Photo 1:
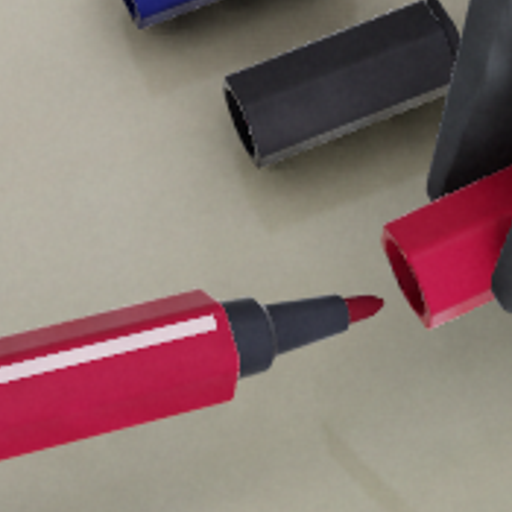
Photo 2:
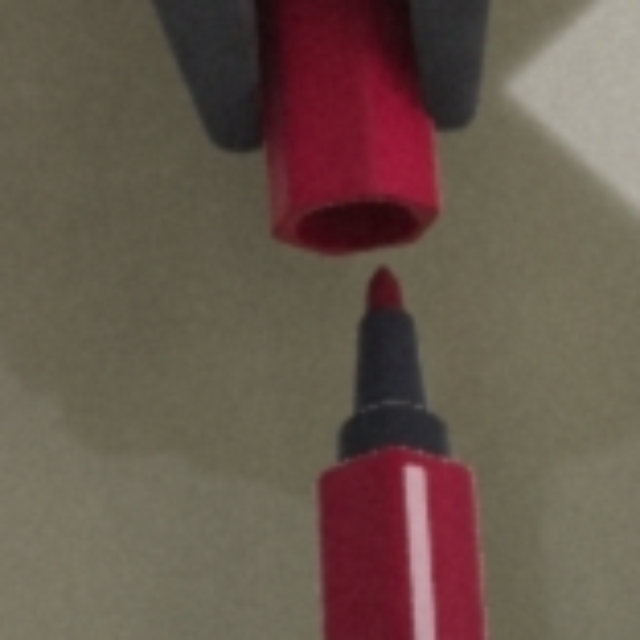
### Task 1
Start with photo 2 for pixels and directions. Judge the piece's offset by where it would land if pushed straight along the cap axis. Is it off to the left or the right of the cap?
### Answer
right

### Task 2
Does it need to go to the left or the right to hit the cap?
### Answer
left

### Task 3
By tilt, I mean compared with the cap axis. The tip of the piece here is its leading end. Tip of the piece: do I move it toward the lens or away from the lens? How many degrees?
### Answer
Toward the lens, 16°

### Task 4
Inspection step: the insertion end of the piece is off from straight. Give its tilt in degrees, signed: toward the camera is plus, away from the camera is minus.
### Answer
-16°

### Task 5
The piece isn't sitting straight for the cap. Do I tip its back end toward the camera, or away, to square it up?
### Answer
Away
